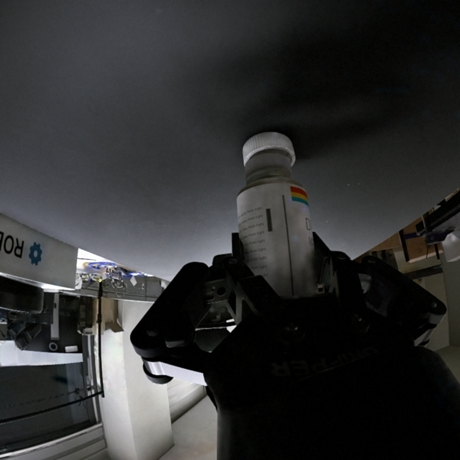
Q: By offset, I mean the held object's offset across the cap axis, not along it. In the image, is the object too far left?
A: Yes
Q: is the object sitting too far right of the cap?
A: no
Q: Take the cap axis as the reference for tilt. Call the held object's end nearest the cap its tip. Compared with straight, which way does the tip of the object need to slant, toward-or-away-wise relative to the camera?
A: Away from the camera
